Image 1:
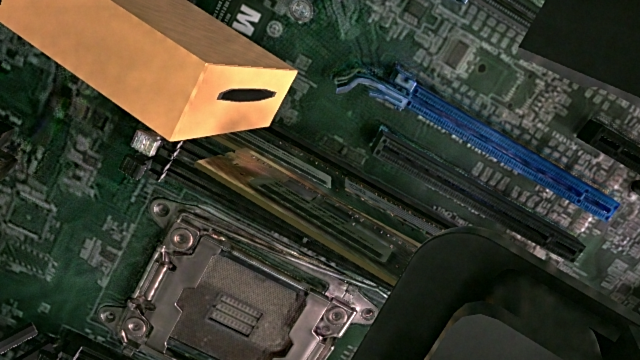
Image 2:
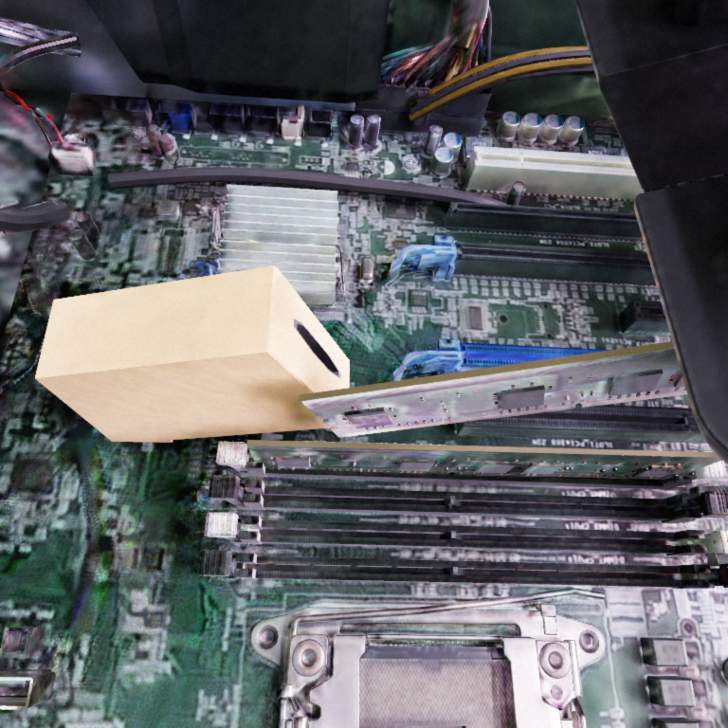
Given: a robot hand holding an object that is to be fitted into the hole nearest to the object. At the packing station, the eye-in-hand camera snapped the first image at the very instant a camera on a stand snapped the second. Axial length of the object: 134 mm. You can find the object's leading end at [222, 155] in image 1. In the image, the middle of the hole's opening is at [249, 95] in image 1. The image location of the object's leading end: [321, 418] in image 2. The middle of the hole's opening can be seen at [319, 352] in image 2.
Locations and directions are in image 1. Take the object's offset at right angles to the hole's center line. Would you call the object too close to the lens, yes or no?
No
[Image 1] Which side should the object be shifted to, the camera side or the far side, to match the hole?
The camera side, 3.9 mm.
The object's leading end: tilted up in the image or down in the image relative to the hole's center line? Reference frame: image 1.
down
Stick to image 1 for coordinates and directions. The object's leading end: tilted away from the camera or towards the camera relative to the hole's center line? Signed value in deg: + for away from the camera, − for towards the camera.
0
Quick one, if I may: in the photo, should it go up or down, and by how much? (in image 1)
Up, 18.4 mm
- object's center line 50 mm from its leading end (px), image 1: [375, 245]
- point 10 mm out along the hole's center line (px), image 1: [278, 114]
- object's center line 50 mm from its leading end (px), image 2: [532, 390]
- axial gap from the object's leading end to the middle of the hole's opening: 1.8 mm
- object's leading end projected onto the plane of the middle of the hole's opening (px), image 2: [314, 419]
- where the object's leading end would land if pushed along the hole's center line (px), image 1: [217, 152]
